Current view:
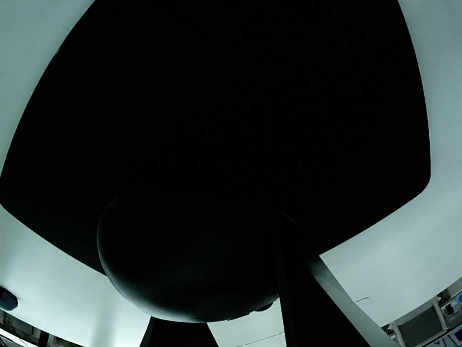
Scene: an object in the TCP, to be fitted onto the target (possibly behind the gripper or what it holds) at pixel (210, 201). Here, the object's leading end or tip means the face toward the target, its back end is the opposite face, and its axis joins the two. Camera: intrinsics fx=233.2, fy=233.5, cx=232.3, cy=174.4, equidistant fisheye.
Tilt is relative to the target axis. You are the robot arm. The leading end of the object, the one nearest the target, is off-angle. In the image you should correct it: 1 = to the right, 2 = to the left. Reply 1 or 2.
1
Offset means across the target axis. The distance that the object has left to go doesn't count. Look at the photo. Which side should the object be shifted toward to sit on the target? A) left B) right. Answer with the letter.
A
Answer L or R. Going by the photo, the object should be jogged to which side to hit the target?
L
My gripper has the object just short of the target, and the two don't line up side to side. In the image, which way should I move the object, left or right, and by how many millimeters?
Left, 0.9 mm
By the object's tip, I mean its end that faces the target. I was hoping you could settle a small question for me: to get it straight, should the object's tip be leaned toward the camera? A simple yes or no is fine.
No
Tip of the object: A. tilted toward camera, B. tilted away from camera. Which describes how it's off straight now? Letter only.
A
